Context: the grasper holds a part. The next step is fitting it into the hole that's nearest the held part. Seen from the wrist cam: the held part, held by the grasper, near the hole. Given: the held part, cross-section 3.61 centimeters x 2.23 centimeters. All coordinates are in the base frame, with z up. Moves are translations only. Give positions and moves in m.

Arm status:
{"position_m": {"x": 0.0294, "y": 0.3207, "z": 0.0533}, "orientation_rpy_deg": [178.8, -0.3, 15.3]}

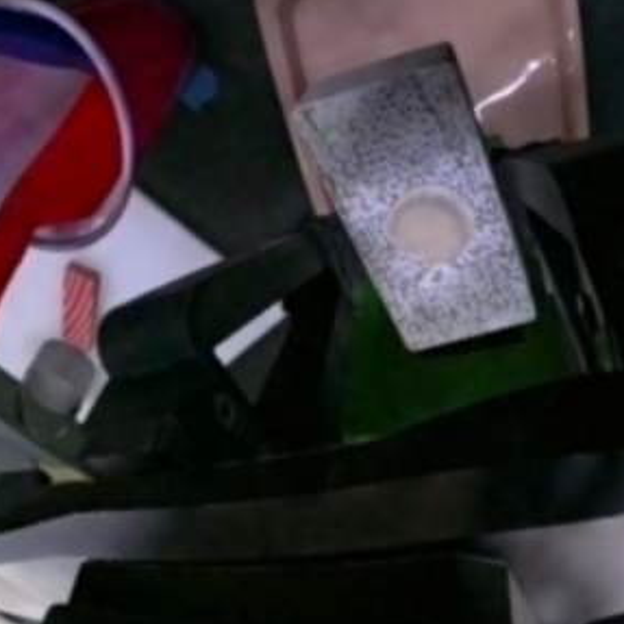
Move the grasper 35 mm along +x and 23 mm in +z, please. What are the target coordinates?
{"x": 0.0644, "y": 0.3207, "z": 0.0763}
